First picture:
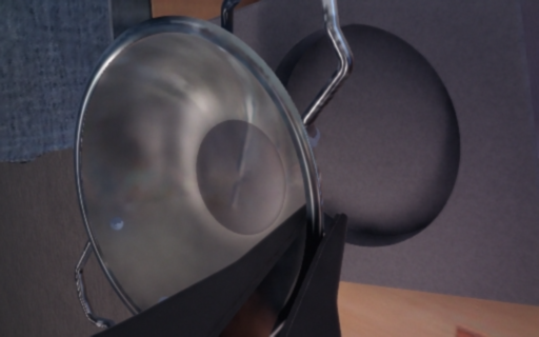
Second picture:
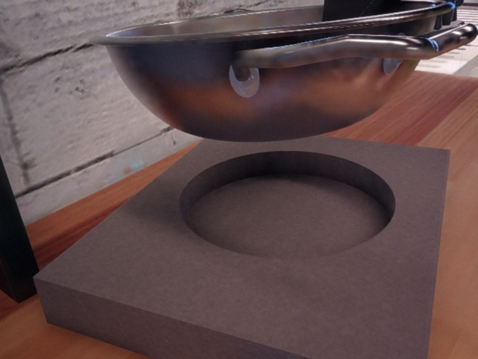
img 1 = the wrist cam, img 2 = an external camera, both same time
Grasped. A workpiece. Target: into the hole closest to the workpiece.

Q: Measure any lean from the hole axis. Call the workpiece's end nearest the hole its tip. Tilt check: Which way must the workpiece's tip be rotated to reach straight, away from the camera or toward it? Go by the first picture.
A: The tip must be rotated 5° toward the camera.
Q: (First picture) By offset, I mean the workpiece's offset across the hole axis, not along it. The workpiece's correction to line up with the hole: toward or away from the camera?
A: Toward
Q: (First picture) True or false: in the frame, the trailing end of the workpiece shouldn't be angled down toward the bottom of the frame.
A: False
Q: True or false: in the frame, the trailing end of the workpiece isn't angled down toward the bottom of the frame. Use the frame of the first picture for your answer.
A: True
